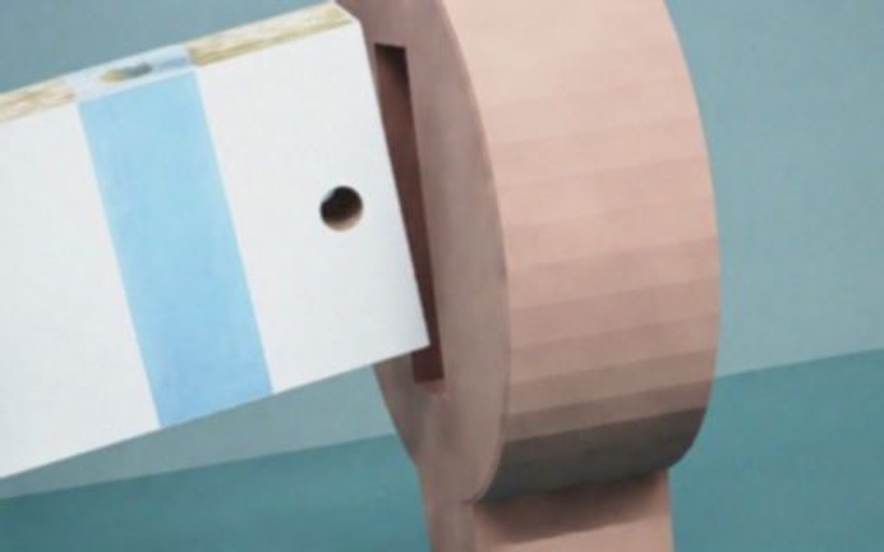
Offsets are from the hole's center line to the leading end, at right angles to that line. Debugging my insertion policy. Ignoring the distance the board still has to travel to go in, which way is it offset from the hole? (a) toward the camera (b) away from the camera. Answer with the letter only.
a

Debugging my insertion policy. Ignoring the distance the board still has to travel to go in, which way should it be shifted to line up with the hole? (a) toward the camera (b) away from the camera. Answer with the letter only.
b

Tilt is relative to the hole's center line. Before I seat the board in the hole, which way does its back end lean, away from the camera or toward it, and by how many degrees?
Away from the camera, by 3 degrees.

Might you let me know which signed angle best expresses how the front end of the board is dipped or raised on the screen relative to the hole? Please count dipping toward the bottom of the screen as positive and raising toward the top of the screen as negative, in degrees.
-8°

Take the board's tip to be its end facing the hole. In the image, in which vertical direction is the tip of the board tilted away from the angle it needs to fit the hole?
Up

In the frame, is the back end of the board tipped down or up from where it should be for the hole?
down

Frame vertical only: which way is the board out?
Toward the top

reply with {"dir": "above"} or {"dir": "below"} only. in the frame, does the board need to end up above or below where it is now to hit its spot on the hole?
{"dir": "below"}
